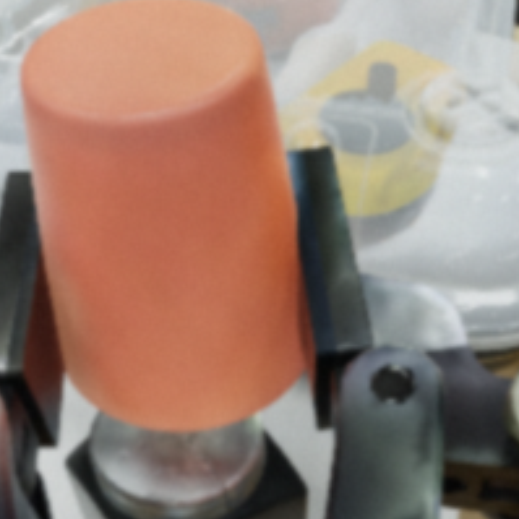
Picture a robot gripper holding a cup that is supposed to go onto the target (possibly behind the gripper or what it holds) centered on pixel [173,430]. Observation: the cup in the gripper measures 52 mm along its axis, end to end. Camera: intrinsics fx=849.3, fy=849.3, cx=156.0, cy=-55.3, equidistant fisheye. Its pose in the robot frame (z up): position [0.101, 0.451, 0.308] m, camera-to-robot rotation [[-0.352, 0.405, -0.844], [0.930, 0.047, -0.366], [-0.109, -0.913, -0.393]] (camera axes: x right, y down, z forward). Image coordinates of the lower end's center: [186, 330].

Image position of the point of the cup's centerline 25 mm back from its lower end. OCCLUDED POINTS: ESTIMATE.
[166, 214]
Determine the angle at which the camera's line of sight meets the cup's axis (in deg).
41
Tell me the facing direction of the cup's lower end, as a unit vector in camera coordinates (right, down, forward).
[0.13, 0.91, 0.39]
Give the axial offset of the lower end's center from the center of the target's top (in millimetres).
23.9
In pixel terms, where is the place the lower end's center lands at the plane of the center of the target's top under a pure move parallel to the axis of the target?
[198, 414]
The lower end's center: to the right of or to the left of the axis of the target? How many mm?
4.7 mm right
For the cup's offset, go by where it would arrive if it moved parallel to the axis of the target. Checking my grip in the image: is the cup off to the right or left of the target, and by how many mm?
Right, 4.7 mm
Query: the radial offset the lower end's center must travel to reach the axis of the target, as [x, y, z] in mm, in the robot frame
[4.5, -3.0, 0.0]
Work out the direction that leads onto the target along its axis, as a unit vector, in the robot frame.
[0.00, 0.00, -1.00]
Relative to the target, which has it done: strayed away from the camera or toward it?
away
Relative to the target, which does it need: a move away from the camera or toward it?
toward
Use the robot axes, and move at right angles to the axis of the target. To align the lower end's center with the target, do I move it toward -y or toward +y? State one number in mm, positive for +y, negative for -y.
-3.0
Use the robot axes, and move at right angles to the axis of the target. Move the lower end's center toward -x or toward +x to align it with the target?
+x
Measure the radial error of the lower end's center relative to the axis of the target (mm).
5.4
